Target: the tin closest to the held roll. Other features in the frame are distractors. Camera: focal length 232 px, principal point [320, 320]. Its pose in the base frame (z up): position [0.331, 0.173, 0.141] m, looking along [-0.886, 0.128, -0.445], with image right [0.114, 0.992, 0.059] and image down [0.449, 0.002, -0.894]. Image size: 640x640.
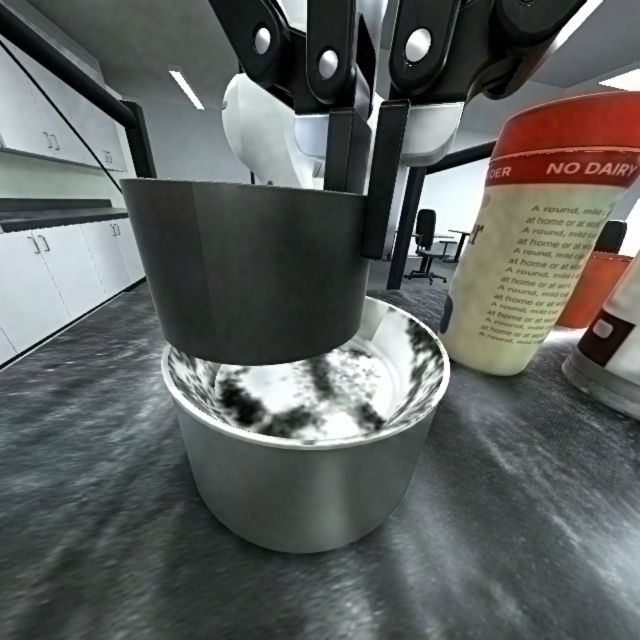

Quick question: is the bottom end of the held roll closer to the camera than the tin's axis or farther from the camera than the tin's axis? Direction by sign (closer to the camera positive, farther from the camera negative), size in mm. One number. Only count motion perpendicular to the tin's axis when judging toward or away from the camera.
-8.1

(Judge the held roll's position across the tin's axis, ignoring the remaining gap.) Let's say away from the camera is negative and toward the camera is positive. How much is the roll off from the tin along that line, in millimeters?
-8.1 mm

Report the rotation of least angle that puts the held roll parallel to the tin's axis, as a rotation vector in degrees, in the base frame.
[-1, 0, 0]

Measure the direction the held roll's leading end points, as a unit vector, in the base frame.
[0.00, 0.01, -1.00]

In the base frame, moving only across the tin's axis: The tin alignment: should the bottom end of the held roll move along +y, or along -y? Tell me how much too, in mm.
19.3 mm +y

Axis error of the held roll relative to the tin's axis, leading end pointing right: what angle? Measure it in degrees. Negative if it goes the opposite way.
+1

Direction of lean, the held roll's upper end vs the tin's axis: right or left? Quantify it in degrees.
1 deg left

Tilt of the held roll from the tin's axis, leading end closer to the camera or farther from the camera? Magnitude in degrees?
0 deg

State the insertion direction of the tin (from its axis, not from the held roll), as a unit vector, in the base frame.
[0.00, 0.00, -1.00]
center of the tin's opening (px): [310, 328]
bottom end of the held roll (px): [269, 308]
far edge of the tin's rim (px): [303, 288]
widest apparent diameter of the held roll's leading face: 200 px
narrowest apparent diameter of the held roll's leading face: 85 px
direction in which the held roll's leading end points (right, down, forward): [-0.05, 0.89, 0.45]
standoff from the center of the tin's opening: 6.4 mm
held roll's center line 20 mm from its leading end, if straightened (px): [267, 266]
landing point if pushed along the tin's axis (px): [269, 320]
